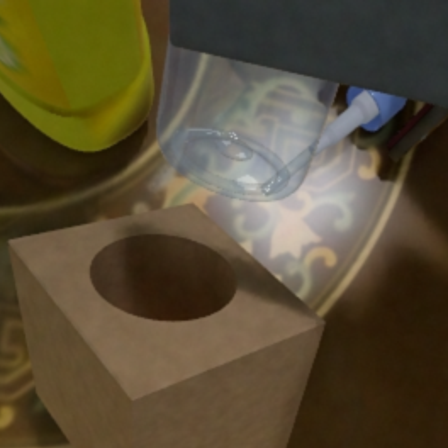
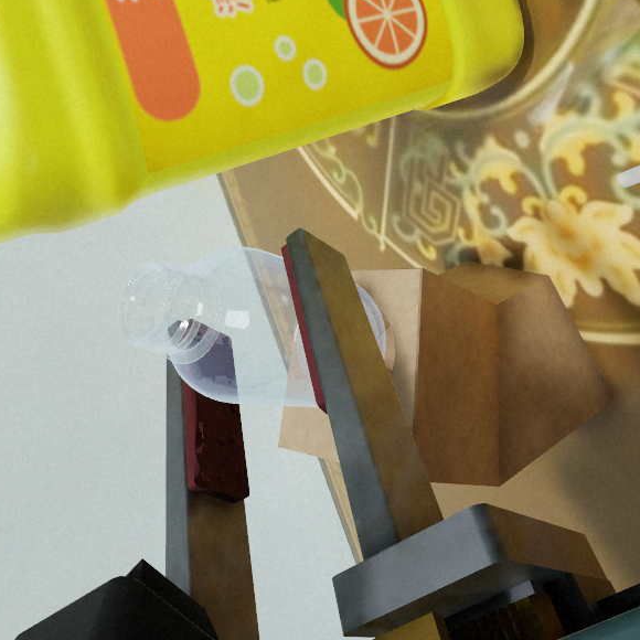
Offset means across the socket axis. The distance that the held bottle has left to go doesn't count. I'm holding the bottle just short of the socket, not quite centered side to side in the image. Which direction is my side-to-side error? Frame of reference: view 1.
Rightward.
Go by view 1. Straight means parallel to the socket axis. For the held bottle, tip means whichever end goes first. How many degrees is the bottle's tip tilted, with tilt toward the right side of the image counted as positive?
-7°
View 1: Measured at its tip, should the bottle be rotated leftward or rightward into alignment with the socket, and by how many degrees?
Rightward, 7°
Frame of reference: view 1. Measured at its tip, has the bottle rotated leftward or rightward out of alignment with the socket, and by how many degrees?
Leftward, 7°
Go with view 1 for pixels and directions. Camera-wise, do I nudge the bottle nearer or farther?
nearer
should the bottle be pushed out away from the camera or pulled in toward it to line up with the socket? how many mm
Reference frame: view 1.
pulled in toward the camera, 8.9 mm
